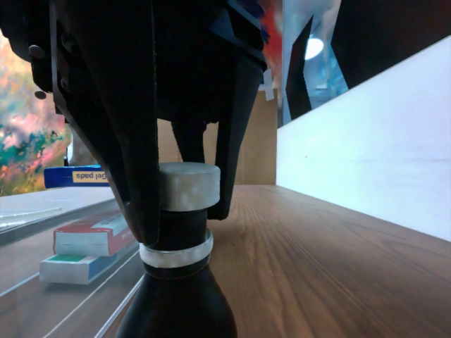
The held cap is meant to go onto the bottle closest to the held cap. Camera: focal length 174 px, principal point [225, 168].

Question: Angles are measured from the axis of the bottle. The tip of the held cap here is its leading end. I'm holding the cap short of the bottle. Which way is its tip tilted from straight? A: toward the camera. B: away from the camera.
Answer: B

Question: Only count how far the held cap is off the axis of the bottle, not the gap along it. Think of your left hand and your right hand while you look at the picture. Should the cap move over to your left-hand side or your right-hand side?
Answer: It should move over to the left-hand side.

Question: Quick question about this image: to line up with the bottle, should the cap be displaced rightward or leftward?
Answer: It should be displaced leftward.

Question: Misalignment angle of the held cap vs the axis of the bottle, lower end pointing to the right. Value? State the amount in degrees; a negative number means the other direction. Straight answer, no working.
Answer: -1
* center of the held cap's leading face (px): [184, 197]
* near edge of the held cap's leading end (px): [185, 211]
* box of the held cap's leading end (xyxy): [146, 187, 219, 211]
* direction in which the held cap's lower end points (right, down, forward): [-0.05, 0.99, 0.16]
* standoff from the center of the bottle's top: 4 mm
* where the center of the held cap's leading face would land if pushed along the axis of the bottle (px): [184, 207]
